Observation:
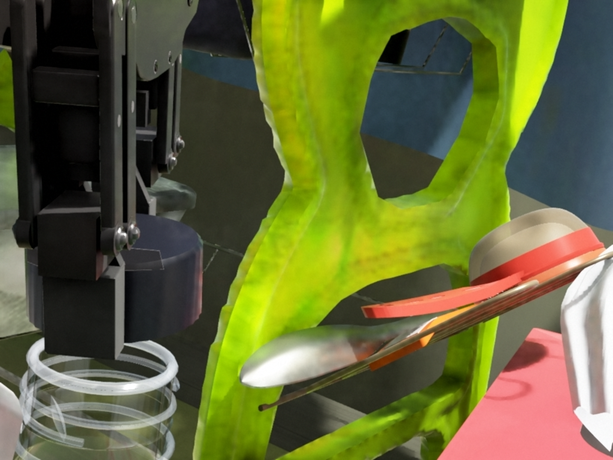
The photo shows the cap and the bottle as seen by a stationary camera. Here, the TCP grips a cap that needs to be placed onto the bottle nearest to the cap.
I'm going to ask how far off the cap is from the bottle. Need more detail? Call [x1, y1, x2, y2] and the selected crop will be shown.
[10, 160, 310, 460]
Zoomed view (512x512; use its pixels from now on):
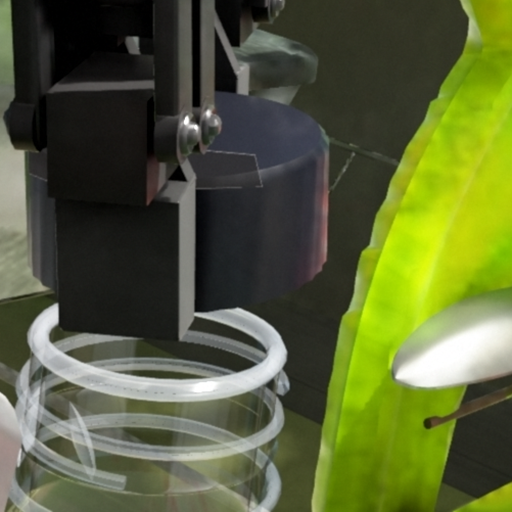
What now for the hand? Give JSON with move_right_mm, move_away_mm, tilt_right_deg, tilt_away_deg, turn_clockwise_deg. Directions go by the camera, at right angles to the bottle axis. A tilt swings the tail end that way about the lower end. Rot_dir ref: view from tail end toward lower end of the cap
{"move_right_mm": -1.3, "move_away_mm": -11.2, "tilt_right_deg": 6, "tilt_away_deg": 4, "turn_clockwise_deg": 0}
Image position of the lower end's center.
[179, 253]
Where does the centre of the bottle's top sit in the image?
[160, 333]
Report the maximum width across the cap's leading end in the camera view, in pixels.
299
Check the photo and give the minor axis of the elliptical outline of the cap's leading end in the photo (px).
112
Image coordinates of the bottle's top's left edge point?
[29, 321]
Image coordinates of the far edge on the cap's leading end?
[184, 201]
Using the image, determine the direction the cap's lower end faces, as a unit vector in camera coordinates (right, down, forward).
[-0.06, 0.95, 0.30]
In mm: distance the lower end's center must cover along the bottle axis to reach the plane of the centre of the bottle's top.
7.5 mm
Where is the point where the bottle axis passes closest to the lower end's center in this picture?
[166, 279]
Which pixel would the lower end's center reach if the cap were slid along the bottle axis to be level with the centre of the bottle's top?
[173, 304]
